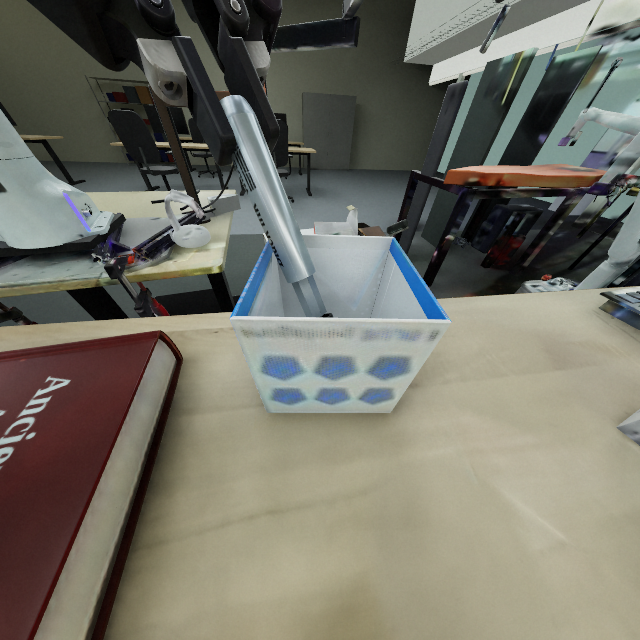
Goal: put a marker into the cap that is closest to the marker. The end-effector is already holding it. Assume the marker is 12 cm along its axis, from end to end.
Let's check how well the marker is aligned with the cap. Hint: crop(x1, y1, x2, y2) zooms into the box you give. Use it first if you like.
crop(250, 240, 350, 340)
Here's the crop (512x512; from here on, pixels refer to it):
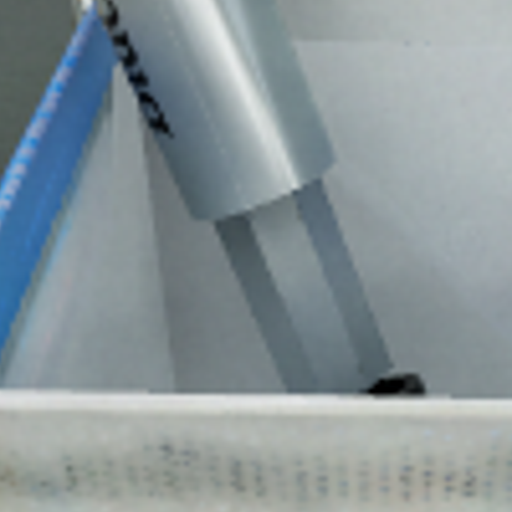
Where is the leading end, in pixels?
x=340, y=380
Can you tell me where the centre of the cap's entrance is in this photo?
x=347, y=403
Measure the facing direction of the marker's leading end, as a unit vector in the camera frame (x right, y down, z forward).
[0.35, 0.85, 0.39]
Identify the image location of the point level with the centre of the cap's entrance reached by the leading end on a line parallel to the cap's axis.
x=347, y=400
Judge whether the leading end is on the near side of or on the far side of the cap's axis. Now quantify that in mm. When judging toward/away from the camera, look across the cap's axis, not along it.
Hard to tell from this view: somewhere between 4.0 mm to the near side and 12.0 mm to the far side. A closer look or another angle would help.
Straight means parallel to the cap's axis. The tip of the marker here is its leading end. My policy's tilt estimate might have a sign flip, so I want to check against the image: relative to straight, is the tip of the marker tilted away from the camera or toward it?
The tip is tilted away from the camera.
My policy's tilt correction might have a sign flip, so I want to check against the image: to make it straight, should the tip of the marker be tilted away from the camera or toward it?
The tip should be tilted toward the camera.
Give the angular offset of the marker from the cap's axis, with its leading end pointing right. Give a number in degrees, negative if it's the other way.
1
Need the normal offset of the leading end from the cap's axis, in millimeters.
2.7 mm
